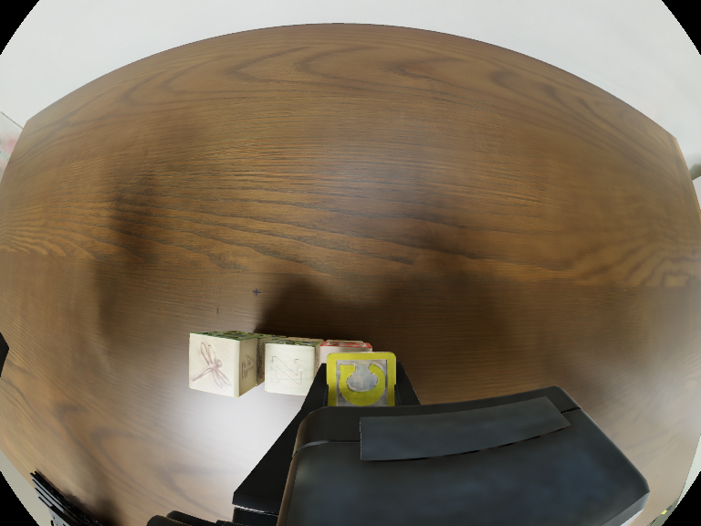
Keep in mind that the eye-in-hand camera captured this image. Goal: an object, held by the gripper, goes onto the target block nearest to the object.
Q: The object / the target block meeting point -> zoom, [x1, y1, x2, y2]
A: [300, 310, 430, 440]
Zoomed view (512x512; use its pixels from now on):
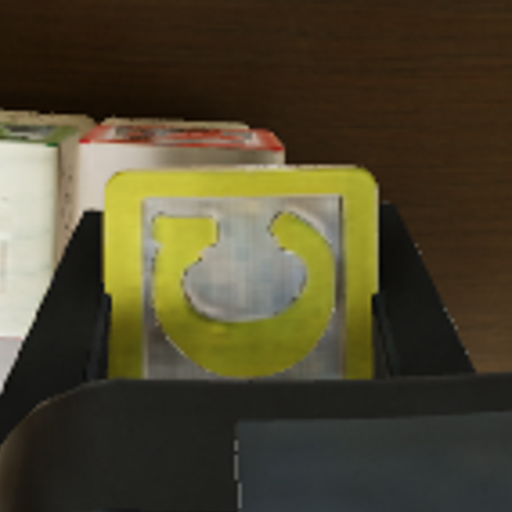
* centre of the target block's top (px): (177, 246)
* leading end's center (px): (232, 274)
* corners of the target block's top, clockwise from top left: (79, 138), (283, 147), (273, 348), (72, 339)
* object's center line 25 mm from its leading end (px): (240, 297)
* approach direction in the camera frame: [0.00, 0.20, 0.98]
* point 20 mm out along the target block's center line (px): (173, 276)
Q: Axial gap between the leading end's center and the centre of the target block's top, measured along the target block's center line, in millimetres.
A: Can't tell exactly when looking along the axis: probably 4 to 21 mm. A side view would help.
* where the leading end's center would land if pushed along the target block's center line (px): (230, 259)
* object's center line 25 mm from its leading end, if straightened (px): (238, 320)
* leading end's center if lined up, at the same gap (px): (175, 260)
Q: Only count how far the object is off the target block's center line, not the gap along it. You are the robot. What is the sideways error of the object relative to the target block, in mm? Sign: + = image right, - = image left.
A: +7.6 mm
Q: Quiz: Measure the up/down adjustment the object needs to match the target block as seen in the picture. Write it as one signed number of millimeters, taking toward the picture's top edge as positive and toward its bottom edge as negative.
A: +2.0 mm
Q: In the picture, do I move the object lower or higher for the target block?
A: Move it higher in the picture.
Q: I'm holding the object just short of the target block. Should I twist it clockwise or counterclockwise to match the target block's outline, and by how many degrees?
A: Clockwise, 3 degrees.
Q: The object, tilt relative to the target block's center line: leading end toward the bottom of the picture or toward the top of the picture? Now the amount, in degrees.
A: down, 6 degrees
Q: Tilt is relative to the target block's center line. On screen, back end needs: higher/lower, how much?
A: Lower, 6°
